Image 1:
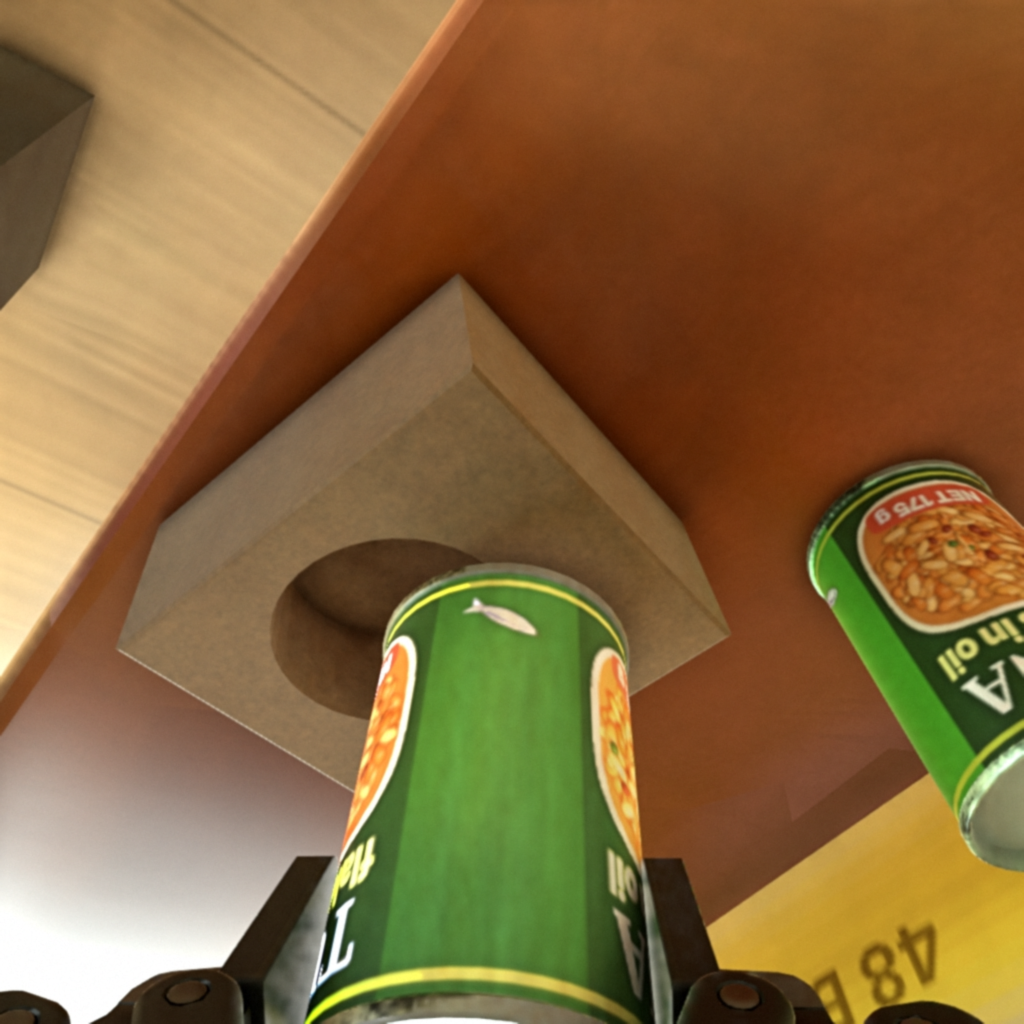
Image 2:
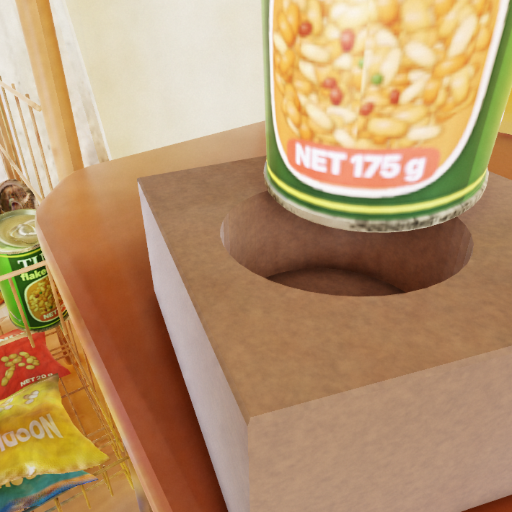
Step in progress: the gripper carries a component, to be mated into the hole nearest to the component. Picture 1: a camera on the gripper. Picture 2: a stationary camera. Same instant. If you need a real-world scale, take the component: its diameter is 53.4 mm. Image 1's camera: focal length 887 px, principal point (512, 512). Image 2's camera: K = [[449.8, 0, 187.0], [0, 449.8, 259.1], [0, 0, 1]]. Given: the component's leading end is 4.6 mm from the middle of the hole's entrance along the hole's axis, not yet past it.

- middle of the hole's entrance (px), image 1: (397, 637)
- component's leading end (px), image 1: (506, 655)
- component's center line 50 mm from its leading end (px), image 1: (492, 861)
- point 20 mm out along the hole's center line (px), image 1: (398, 706)
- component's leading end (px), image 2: (367, 172)
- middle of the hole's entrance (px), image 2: (337, 226)
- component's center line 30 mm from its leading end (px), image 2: (381, 52)
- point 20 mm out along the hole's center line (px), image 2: (345, 141)
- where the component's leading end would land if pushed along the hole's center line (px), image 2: (365, 189)
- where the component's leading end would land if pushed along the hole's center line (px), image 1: (503, 640)

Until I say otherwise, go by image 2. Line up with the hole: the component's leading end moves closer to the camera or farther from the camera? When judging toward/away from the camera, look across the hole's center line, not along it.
closer

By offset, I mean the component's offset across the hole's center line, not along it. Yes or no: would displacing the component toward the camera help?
Yes

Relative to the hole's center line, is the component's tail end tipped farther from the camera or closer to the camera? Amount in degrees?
closer, 8.6°

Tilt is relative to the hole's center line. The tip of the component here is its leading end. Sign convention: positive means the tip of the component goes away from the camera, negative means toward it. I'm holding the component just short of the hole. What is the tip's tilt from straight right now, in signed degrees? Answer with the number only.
8.6

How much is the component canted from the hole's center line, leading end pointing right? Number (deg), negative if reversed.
+0.4

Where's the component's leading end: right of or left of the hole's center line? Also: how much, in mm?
right, 5.4 mm

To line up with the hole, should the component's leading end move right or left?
left

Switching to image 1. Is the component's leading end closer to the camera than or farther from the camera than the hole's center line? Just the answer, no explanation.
farther

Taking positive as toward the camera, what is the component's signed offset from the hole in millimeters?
-3.8 mm

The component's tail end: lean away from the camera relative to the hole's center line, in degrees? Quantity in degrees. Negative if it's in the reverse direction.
+0.2

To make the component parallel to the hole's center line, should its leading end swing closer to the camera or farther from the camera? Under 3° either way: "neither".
neither
